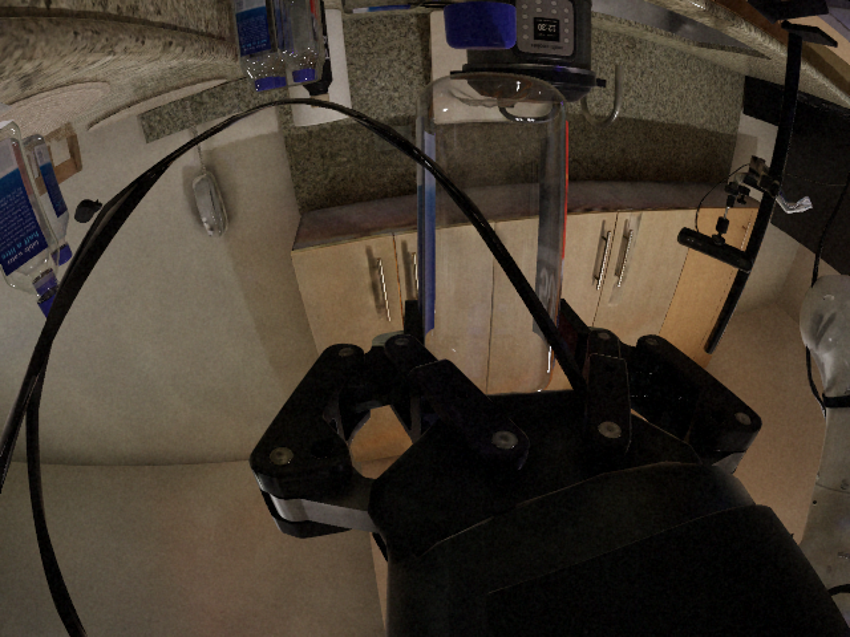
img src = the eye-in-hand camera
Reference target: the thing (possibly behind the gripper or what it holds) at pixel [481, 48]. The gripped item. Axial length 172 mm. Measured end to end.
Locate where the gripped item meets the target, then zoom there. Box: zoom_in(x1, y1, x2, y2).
zoom_in(380, 0, 670, 290)
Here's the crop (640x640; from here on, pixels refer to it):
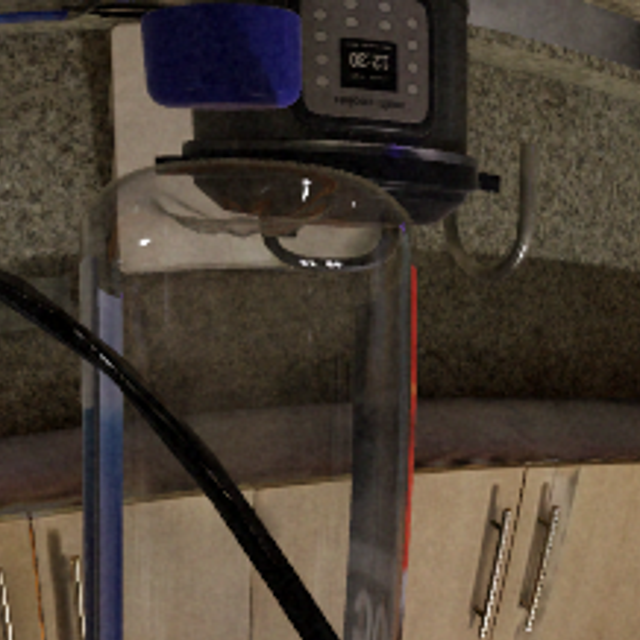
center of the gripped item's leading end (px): (243, 194)
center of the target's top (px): (224, 107)
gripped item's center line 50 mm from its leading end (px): (244, 438)
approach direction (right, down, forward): [-0.06, -0.78, -0.62]
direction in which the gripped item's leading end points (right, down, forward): [-0.01, -0.95, -0.32]
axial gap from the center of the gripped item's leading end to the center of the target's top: 19 mm
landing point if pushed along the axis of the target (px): (240, 105)
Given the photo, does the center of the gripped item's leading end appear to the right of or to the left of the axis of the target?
right
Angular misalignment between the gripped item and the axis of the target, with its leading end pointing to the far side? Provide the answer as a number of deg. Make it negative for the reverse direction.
20
